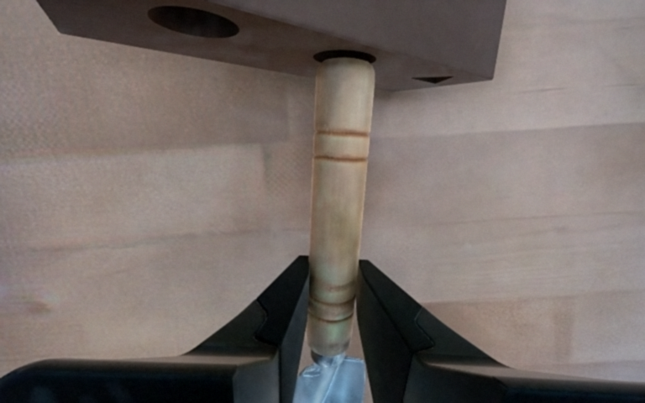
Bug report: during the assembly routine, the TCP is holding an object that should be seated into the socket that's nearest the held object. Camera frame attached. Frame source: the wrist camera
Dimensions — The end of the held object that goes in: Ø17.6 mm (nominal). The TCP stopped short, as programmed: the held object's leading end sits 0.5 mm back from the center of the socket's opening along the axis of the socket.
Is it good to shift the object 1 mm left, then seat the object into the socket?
Yes. It's already straight, so go ahead.
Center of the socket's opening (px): (344, 58)
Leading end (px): (346, 60)
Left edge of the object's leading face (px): (319, 59)
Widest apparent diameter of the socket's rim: 63 px
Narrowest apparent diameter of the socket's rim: 16 px
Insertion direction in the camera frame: [0.05, -0.97, -0.22]
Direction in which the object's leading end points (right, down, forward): [0.04, -0.97, -0.25]
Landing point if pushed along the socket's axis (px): (346, 58)
